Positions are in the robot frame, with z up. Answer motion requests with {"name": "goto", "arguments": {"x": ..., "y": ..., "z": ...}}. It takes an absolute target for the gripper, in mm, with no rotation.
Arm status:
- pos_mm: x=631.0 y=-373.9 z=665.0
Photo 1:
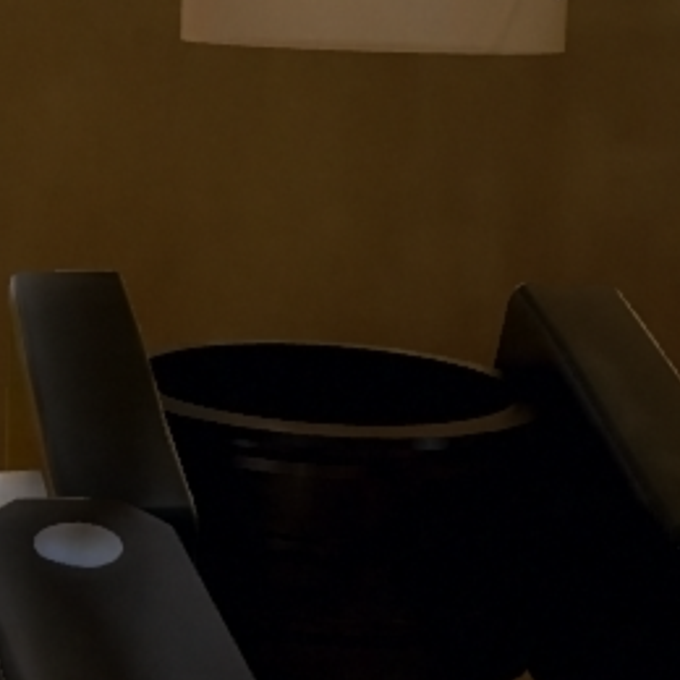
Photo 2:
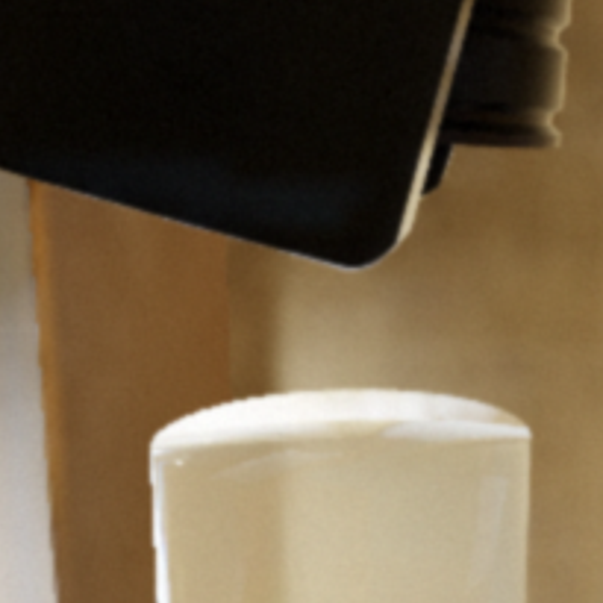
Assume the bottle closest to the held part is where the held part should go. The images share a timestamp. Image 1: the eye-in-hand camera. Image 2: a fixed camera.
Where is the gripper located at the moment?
x=631.0 y=-373.9 z=665.0
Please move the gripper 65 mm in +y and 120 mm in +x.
{"name": "goto", "arguments": {"x": 751.0, "y": -308.9, "z": 665.0}}
